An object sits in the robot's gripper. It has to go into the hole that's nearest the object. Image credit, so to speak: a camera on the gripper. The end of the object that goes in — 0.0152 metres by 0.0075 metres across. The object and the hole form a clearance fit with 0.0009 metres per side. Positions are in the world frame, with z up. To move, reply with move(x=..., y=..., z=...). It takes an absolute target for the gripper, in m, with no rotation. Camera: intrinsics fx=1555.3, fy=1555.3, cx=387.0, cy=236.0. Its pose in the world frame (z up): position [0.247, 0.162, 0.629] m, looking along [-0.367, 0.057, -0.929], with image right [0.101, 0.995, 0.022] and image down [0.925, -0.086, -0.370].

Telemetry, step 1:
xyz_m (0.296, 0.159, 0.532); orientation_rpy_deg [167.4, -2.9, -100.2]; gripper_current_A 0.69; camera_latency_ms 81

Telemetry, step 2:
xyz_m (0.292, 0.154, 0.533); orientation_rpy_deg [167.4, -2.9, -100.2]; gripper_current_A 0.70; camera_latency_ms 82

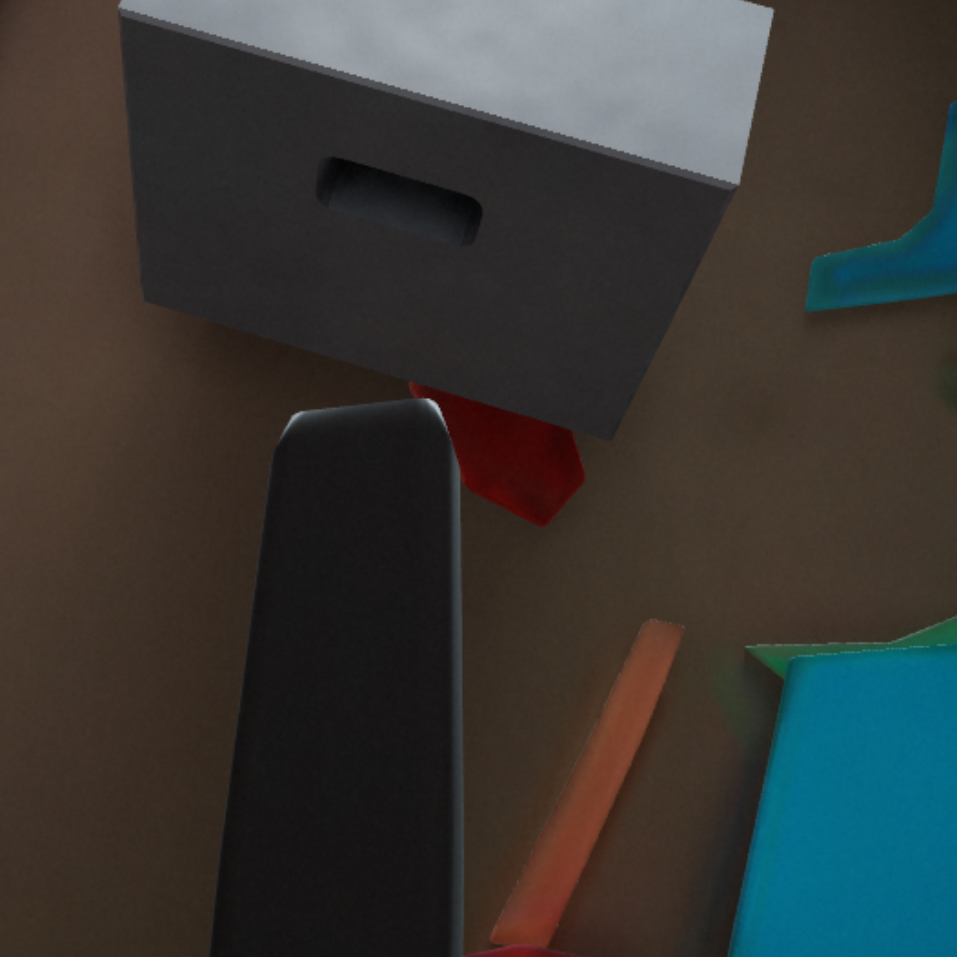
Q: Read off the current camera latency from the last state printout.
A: 82 ms
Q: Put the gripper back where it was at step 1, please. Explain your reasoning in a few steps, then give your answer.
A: Now at (0.292, 0.154, 0.533)
Move by (0.004, 0.005, -0.001)
x: 0.292 + 0.004 = 0.296
y: 0.154 + 0.005 = 0.159
z: 0.533 - 0.001 = 0.532
Answer: move(x=0.296, y=0.159, z=0.532)
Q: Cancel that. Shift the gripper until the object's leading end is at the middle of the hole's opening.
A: move(x=0.265, y=0.160, z=0.516)
